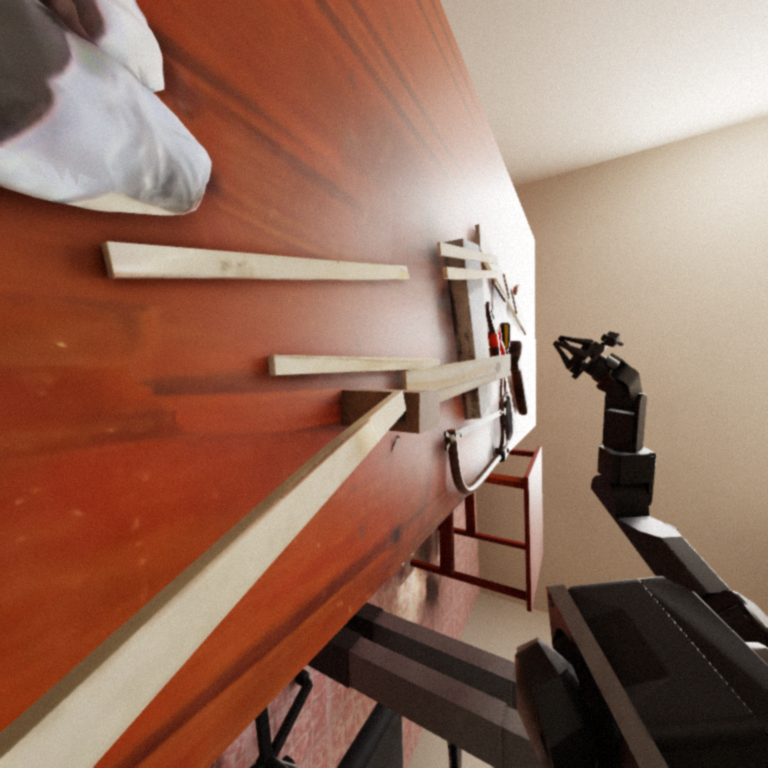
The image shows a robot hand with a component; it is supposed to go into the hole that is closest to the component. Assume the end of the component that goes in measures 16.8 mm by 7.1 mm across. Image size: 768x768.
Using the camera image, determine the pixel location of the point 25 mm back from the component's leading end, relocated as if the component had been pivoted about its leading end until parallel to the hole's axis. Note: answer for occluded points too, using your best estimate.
(383, 402)

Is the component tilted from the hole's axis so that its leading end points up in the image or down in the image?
Up

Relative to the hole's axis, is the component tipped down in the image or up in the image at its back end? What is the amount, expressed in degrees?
16° down

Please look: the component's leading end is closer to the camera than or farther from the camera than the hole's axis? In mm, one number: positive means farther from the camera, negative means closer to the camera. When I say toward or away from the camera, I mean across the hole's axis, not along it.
-9.3

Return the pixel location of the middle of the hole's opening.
(401, 411)

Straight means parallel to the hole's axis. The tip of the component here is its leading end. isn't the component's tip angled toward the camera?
no

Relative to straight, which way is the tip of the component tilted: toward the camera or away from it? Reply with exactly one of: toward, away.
away

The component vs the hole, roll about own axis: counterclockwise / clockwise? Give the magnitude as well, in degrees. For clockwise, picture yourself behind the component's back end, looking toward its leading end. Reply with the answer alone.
4° counterclockwise

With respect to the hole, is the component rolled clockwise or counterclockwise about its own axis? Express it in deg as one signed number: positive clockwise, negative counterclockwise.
-4

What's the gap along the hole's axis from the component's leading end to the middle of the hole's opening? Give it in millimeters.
15.0 mm

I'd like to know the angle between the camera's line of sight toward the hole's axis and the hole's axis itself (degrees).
28

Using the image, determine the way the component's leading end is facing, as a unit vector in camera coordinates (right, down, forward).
[0.37, -0.28, 0.89]

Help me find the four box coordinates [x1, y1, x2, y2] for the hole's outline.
[396, 399, 405, 422]

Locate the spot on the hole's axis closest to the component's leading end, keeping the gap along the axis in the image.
(392, 412)

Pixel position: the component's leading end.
(400, 400)
